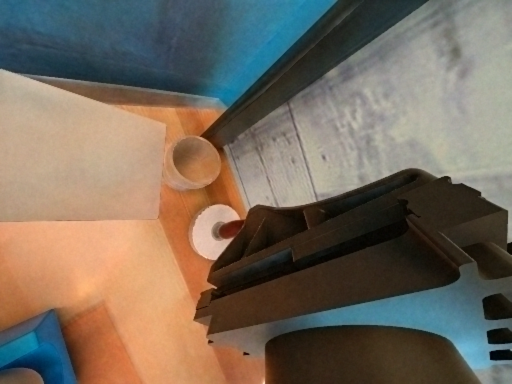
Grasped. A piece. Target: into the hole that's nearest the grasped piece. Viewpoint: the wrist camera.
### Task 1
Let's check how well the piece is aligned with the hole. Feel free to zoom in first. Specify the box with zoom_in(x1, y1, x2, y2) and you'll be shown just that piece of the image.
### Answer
zoom_in(180, 180, 280, 280)
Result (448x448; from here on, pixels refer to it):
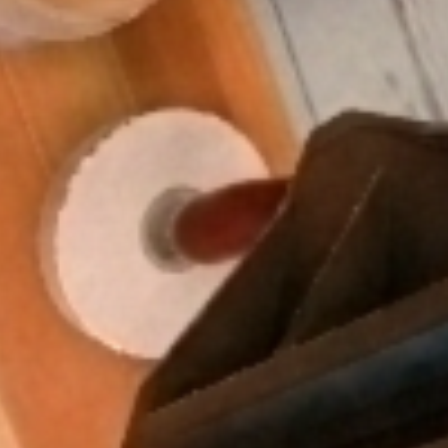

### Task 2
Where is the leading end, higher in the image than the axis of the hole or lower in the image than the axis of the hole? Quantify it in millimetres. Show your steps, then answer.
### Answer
Leading end at [193, 233], hole at [180, 228]
Gap along the axis ≈ 11.6 mm
Pushed straight in, it lands at [173, 231]
Its miss has a component of 3.1 px toward the bottom of the picture
Scale that way ≈ 3.76 px/mm
Offset = 3.1 / 3.76 = 0.8 mm
So: 0.8 mm lower

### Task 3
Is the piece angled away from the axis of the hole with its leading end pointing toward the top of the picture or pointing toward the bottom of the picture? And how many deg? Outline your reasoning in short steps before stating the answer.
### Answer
Leading end at [193, 233]
30 mm back along its center line: [268, 210]
If it were straight, that would be at [255, 242]
The difference has a component of 33.7 px toward the top of the picture
At about 4.43 px/mm, that's 33.7 / 4.43 = 7.6 mm
Its back end leans asin(7.6 / 30) = 15° that way, so its leading end points toward the bottom of the picture
So: 15 degrees down

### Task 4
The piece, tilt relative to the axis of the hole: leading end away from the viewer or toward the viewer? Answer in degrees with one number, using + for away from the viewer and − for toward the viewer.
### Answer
-6

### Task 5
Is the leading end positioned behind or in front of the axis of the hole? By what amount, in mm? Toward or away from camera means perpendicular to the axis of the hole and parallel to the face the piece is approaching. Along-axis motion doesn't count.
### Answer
2.0 mm in front

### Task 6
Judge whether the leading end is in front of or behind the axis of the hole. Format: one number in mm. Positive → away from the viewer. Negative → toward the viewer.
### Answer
-2.0

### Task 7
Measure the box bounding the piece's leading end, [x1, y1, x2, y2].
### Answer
[166, 202, 218, 265]

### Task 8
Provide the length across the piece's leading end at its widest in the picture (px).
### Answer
63

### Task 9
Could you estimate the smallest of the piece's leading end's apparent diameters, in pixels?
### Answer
51

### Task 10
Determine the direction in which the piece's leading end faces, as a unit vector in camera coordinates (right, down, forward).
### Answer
[-0.73, 0.34, 0.60]

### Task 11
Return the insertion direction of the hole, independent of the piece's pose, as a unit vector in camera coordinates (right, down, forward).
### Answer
[-0.64, 0.13, 0.76]
